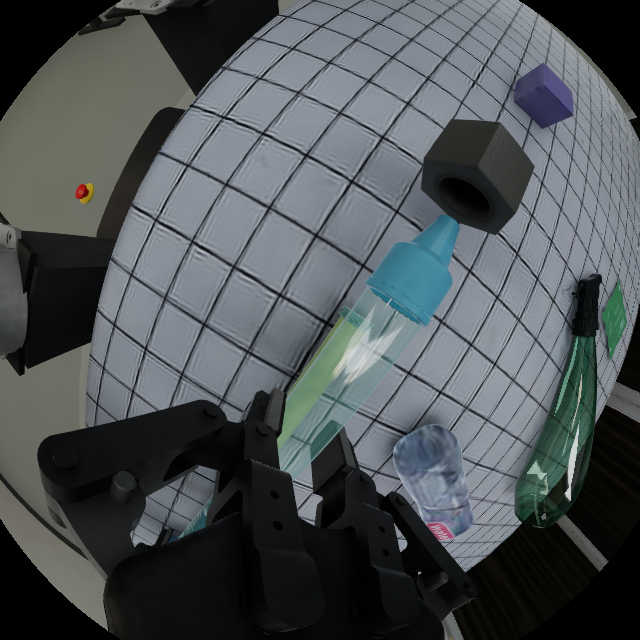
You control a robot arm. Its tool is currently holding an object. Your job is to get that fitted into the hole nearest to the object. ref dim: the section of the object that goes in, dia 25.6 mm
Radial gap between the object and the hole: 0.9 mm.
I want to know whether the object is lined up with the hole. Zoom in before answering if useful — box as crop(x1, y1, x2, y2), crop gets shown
crop(330, 140, 580, 390)
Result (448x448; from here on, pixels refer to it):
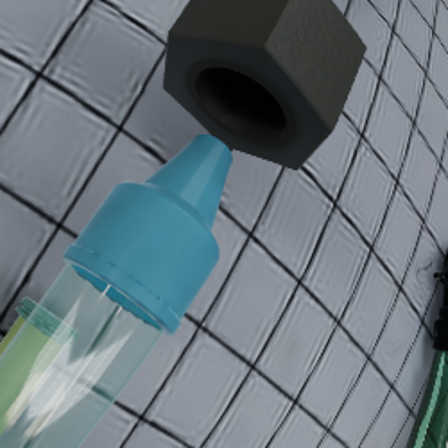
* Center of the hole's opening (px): [239, 105]
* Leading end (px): [215, 146]
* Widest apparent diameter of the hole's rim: 104 px
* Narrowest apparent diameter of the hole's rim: 53 px
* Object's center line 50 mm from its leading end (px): [111, 304]
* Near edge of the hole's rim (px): [254, 80]
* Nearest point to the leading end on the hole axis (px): [217, 144]
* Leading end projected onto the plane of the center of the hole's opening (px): [237, 108]
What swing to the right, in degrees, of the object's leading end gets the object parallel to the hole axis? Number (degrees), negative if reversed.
-1
